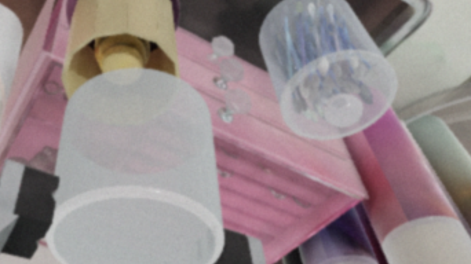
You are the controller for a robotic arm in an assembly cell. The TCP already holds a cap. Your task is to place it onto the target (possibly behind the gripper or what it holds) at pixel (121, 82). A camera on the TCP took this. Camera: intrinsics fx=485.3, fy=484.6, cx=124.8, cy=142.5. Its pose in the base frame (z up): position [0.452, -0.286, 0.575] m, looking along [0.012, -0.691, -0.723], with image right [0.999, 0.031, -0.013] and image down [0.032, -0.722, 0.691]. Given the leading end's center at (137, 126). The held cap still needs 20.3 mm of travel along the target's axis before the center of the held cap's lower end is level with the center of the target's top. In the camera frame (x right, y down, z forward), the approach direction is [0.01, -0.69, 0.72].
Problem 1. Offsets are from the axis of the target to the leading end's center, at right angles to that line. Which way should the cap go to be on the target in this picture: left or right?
left

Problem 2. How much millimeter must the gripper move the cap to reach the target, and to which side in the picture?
5 mm to the left

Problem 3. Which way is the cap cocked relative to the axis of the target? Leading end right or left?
Right

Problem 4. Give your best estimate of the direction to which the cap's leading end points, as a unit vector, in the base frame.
[0.03, 0.05, -1.00]

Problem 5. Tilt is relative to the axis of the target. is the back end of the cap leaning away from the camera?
yes

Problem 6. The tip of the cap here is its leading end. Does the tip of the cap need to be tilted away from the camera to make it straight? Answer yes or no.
yes

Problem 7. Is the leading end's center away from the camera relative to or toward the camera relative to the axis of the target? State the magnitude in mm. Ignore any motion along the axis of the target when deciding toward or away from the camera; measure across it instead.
Away, 3 mm

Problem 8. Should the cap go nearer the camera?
Yes

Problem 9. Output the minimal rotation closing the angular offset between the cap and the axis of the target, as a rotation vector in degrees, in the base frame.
[-3, 2, 0]

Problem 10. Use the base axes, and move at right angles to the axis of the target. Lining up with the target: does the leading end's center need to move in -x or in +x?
-x

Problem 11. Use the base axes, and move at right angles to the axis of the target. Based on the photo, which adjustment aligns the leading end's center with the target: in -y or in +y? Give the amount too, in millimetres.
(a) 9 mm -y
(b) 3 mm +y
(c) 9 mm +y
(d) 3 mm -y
b
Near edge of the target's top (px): (121, 29)
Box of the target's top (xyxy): [61, 29, 180, 127]
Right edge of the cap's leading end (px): (210, 128)
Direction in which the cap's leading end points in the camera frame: [0.05, -0.72, 0.69]
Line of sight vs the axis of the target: 37°
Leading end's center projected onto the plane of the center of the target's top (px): (136, 89)
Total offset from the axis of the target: 6 mm
